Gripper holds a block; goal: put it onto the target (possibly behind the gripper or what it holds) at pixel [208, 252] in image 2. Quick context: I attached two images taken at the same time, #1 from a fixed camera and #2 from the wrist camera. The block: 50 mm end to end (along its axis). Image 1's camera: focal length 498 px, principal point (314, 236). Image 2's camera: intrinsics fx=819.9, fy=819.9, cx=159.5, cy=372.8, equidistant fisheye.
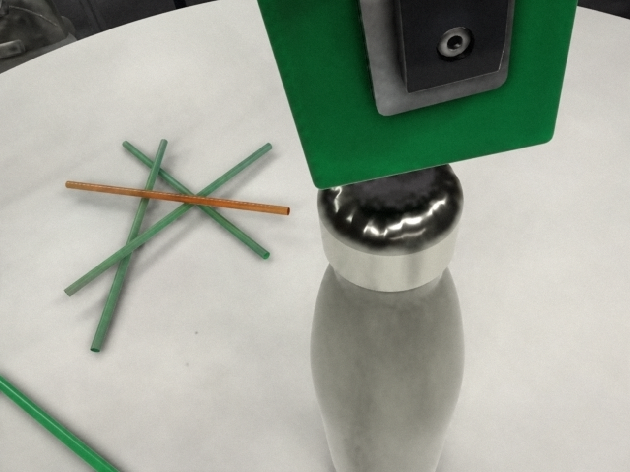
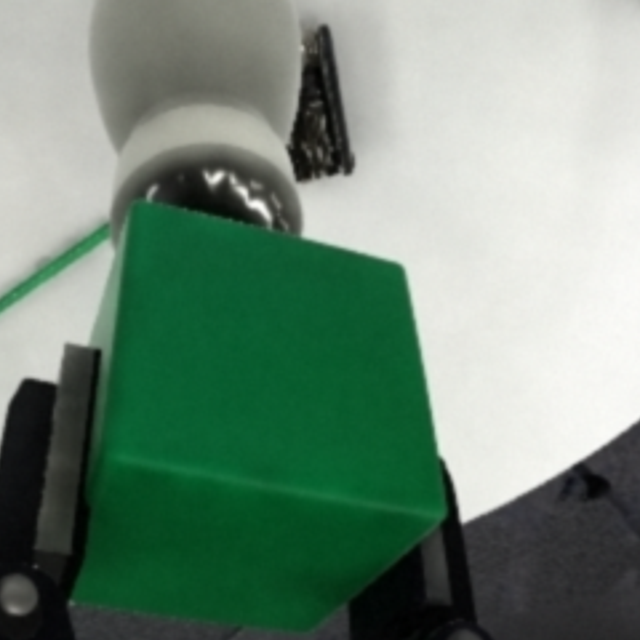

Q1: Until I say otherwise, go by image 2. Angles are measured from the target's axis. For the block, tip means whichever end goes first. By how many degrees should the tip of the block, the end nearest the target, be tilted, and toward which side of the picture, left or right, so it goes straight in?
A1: 3° to the left

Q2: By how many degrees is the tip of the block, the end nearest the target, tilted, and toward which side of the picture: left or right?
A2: 3° to the right

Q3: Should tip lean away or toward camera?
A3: away

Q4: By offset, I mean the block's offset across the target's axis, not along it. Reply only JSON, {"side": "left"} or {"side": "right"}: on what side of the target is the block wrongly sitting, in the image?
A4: {"side": "right"}

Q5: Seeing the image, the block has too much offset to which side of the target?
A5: The right

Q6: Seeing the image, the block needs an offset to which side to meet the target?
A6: The left

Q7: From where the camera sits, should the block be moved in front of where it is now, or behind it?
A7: behind
